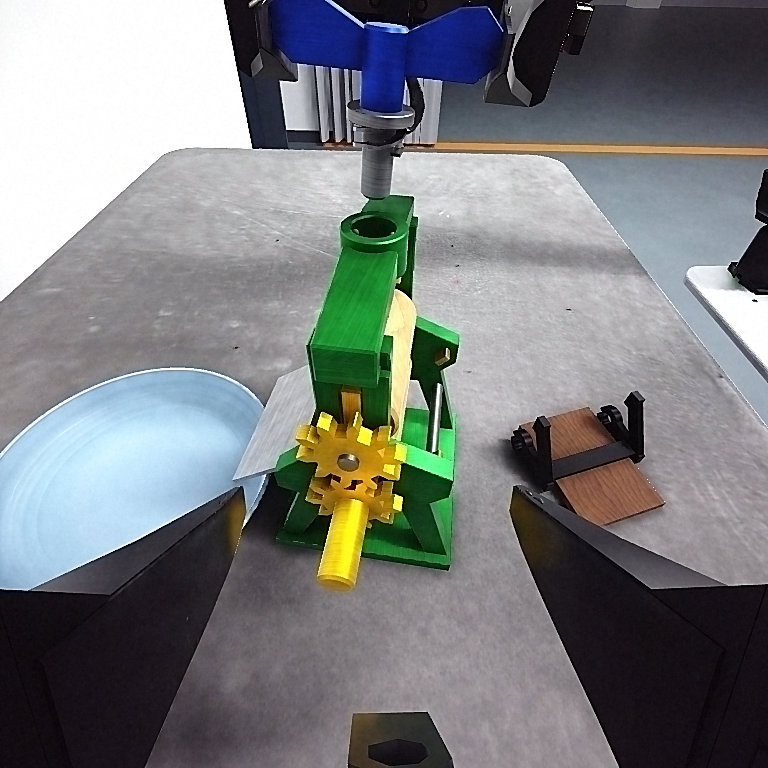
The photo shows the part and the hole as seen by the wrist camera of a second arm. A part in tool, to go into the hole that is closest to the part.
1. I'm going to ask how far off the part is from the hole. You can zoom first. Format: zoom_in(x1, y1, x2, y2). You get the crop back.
zoom_in(240, 20, 510, 290)
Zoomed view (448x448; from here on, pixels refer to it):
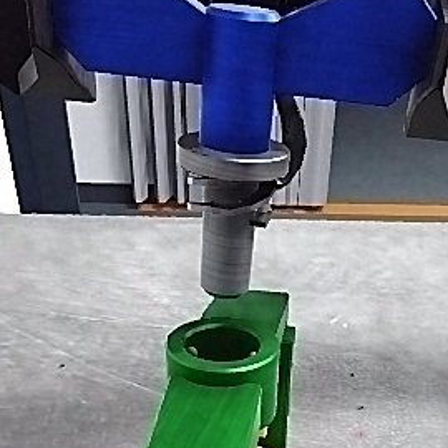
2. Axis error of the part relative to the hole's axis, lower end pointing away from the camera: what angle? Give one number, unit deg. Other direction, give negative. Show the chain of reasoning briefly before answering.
Lower end at (224, 291)
50 mm back along its center line: (242, 24)
If it were straight, that would be at (223, 24)
The difference has a component of 0.8 px farther from the camera
At about 0.79 px/mm, that's 0.8 / 0.79 = 1.0 mm
Its rear end leans asin(1.0 / 50) = 1° that way, so its lower end points closer to the camera
Answer: -1
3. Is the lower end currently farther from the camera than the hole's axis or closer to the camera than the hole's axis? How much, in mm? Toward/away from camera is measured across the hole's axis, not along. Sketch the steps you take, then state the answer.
Lower end at (224, 291), hole at (222, 342)
Gap along the axis ≈ 14.3 mm
Pushed straight in, it lands at (224, 348)
Its miss has a component of 6.0 px closer to the camera
Scale that way ≈ 1.81 px/mm
Offset = 6.0 / 1.81 = 3.3 mm
Answer: Closer, 3.3 mm
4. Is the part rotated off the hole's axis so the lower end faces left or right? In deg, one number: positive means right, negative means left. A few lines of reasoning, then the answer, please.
Lower end at (224, 291)
50 mm back along its center line: (242, 24)
If it were straight, that would be at (223, 24)
The difference has a component of 18.9 px right
At about 5.25 px/mm, that's 18.9 / 5.25 = 3.6 mm
Its rear end leans asin(3.6 / 50) = 4° that way, so its lower end points left
Answer: -4
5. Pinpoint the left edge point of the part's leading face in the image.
(199, 289)
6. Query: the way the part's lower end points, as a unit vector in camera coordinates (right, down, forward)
[-0.09, 0.70, 0.71]
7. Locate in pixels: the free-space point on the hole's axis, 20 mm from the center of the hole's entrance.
(222, 261)
